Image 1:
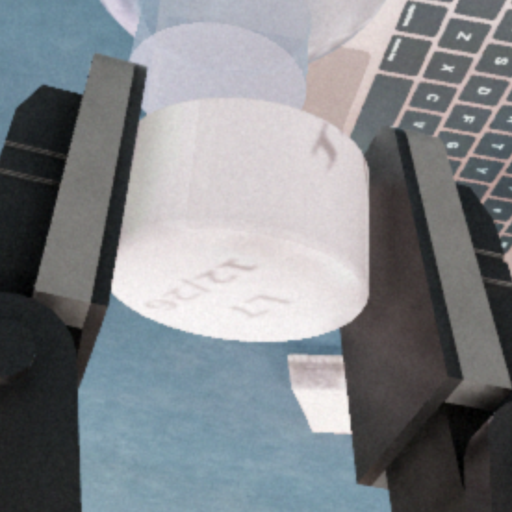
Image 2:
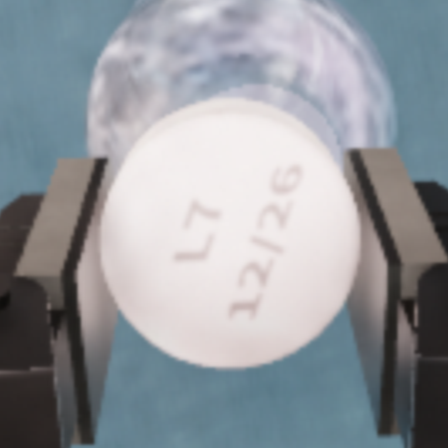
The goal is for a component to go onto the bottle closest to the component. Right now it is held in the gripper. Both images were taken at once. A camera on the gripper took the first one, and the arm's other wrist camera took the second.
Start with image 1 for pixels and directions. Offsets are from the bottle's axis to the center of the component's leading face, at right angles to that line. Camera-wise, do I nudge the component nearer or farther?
farther
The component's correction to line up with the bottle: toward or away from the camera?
Away
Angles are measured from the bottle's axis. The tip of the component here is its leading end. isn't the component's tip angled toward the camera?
yes
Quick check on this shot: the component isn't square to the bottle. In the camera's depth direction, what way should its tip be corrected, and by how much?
Away from the camera, 4°
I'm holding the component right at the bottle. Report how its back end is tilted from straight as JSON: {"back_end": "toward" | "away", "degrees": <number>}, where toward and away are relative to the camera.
{"back_end": "away", "degrees": 4}
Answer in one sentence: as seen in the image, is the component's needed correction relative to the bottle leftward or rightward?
Its needed correction is leftward.
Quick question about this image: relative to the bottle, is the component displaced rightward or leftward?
It's displaced rightward.
